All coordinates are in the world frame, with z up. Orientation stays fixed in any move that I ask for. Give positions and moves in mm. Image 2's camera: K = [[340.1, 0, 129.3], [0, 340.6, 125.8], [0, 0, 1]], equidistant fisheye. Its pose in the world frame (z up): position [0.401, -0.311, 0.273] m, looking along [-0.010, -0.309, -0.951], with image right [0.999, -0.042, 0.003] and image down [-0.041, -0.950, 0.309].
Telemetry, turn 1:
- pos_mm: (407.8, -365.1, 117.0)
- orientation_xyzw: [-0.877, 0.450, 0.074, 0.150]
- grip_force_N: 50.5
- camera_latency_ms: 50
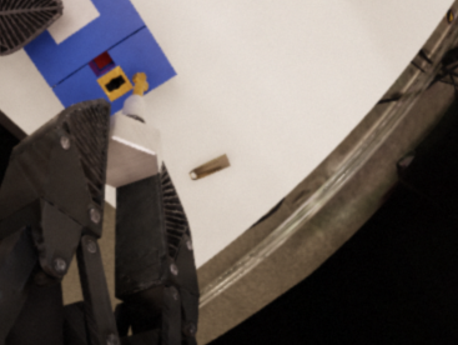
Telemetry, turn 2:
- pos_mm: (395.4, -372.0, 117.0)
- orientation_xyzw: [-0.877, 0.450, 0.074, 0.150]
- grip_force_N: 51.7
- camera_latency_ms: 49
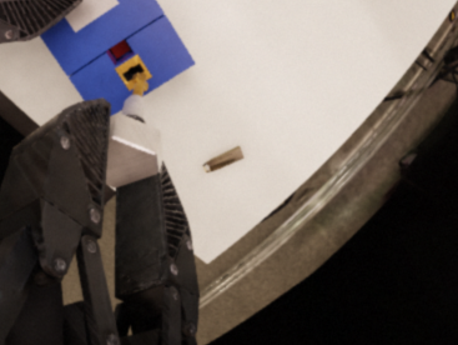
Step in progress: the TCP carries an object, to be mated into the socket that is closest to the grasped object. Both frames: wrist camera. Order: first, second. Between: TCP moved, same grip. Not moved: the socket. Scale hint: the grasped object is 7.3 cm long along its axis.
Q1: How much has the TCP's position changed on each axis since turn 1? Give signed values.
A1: (-12.4, -6.9, 0.0)
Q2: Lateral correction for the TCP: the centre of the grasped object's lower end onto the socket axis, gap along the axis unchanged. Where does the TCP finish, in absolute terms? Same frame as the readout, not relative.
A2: (390.1, -373.2, 117.0)
